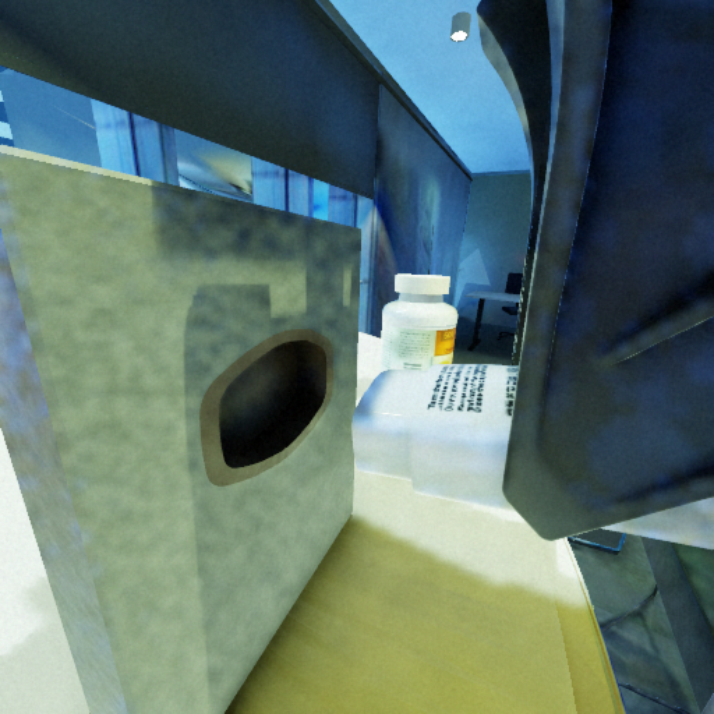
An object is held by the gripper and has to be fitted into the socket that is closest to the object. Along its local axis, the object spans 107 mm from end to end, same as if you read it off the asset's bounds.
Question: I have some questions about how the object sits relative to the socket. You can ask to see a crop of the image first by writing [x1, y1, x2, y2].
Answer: [110, 230, 500, 620]
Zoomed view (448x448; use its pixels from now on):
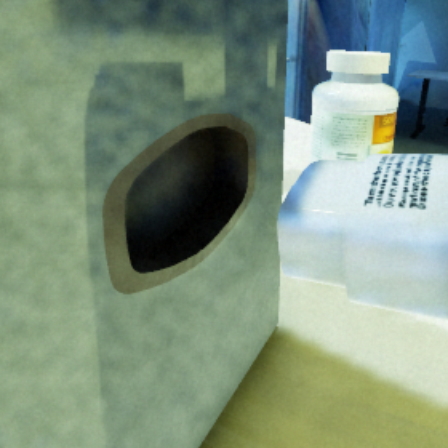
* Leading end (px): [310, 212]
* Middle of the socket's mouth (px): [201, 192]
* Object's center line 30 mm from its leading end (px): [433, 223]
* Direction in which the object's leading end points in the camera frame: [-0.91, -0.01, 0.42]
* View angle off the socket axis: 57°
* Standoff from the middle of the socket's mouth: 17.9 mm
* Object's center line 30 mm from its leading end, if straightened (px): [432, 239]
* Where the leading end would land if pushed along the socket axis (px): [250, 198]
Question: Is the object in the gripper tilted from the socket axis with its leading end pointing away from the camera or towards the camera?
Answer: Away
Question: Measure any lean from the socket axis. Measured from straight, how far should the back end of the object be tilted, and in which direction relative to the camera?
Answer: 4°, away from the camera
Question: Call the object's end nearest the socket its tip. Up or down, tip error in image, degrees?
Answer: Down 7°
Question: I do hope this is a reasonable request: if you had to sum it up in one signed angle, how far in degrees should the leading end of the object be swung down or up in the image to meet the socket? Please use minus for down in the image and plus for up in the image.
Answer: +7°
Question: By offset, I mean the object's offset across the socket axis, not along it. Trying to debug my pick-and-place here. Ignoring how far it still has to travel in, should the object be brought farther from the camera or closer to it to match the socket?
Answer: Closer
